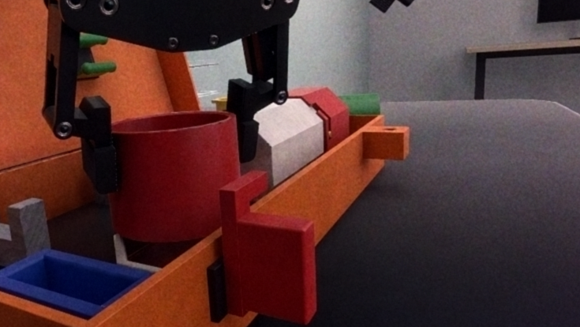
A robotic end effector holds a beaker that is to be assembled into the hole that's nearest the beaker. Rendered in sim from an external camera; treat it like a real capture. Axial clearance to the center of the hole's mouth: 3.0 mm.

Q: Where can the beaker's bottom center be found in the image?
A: (178, 216)
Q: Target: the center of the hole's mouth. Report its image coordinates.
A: (197, 234)
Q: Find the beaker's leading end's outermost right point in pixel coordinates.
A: (242, 210)
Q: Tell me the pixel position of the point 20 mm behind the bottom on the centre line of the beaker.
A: (173, 172)
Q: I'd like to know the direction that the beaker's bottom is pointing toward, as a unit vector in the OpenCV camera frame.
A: [0.09, 0.97, 0.21]
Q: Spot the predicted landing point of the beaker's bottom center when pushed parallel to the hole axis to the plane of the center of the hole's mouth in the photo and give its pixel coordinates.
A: (178, 223)
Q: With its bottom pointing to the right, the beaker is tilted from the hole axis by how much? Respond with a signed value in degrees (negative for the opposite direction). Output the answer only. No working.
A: 1
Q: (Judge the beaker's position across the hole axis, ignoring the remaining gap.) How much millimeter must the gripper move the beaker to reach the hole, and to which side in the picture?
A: 7.5 mm to the right
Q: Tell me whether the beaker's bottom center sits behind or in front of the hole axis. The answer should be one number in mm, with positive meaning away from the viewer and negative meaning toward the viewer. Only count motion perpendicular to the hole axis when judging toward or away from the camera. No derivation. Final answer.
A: 14.7
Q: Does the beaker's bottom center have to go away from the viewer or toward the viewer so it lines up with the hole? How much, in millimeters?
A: 14.7 mm toward
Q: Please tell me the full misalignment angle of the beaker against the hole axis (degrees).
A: 1
